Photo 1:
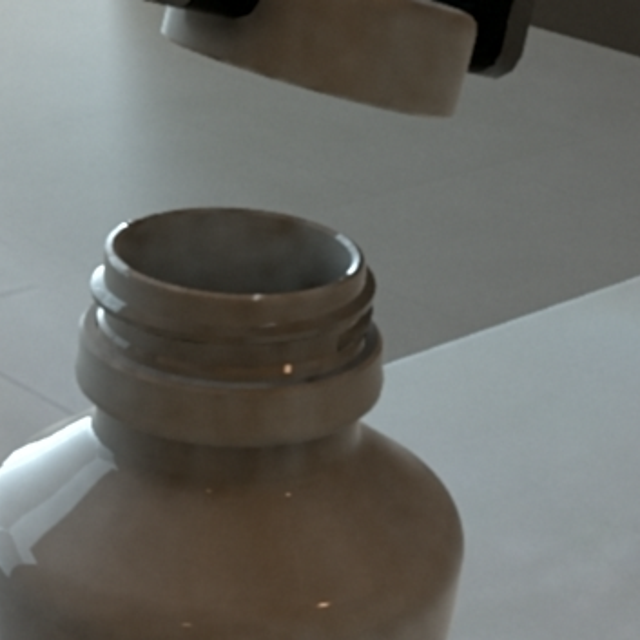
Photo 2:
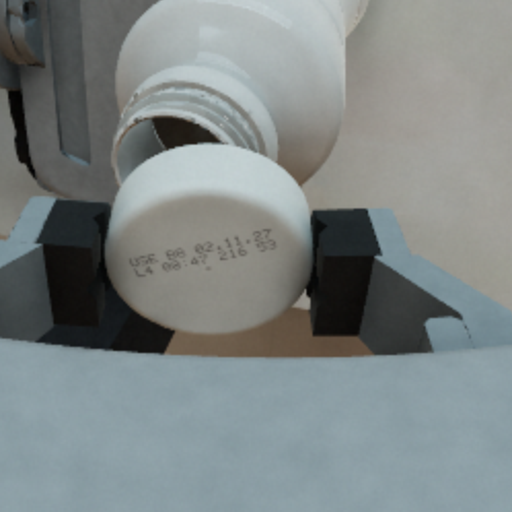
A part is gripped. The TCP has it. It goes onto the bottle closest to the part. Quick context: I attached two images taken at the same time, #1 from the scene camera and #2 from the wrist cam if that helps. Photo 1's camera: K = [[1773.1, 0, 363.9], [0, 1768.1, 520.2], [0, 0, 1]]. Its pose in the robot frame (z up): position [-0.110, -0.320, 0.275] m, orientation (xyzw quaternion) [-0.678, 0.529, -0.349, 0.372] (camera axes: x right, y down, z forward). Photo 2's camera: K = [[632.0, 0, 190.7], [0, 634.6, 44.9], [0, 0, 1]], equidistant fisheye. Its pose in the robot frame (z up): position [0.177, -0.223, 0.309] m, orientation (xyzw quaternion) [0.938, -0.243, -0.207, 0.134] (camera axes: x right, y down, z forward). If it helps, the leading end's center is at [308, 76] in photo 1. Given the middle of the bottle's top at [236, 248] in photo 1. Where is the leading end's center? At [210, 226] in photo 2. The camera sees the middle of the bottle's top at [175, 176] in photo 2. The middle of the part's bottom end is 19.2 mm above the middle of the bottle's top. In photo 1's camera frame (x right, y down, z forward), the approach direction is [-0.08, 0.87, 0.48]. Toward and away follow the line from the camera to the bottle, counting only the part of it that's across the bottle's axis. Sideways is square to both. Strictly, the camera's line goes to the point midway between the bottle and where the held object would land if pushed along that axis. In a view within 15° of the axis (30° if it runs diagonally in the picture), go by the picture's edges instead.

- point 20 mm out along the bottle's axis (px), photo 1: [243, 92]
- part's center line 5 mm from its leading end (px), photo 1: [318, 37]
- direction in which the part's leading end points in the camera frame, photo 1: [-0.27, 0.91, 0.30]
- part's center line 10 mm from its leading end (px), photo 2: [208, 260]
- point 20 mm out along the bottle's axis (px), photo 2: [141, 227]
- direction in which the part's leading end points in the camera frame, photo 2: [0.06, -0.39, 0.92]
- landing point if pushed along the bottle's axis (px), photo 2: [237, 174]
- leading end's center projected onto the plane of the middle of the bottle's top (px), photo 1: [298, 219]
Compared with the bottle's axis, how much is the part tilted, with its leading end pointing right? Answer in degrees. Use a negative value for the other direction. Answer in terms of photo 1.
-12
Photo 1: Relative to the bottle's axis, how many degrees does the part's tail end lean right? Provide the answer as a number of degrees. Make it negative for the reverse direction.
12
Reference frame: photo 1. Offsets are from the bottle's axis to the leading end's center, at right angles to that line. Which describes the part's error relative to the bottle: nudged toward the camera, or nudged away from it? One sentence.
It's nudged away from the camera.
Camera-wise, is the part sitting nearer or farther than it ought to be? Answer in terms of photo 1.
farther
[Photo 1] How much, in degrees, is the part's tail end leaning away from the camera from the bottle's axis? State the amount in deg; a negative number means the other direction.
10
